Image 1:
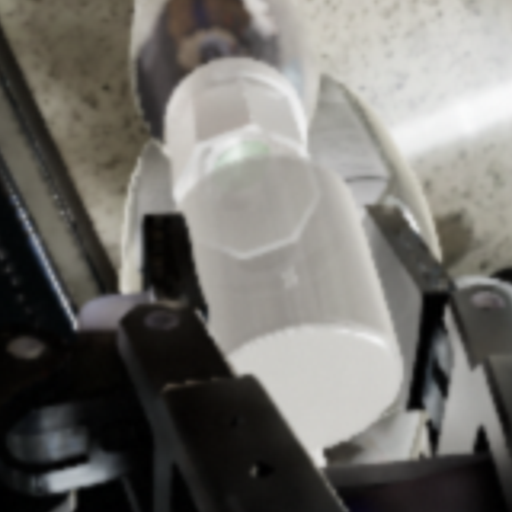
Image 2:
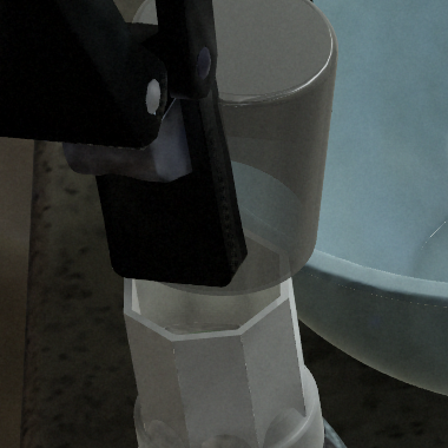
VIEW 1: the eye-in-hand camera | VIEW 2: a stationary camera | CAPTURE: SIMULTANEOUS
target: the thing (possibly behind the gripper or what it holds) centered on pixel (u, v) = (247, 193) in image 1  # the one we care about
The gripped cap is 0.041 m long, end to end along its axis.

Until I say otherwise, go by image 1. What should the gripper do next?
Tilt the gripped cap's back end 13° nearer to the camera, pivoting on its leading end. Move the gripped cap 2.2 mm nearer to the camera. Then push it straight on.
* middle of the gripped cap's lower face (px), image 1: (263, 229)
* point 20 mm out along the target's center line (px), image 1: (257, 242)
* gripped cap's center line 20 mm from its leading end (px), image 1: (281, 304)
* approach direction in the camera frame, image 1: [0.07, -0.33, 0.94]
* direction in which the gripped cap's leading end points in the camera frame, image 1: [0.00, -0.52, 0.85]
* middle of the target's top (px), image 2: (205, 282)
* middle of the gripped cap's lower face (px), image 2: (211, 223)
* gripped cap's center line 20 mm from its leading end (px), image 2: (223, 132)
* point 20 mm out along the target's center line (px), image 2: (190, 193)
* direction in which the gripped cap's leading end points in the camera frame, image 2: [-0.13, 0.74, 0.66]
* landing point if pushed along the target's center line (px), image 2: (219, 275)
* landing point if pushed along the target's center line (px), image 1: (257, 201)
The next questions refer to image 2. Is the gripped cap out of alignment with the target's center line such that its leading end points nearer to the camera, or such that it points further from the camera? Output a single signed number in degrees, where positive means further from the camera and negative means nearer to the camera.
2
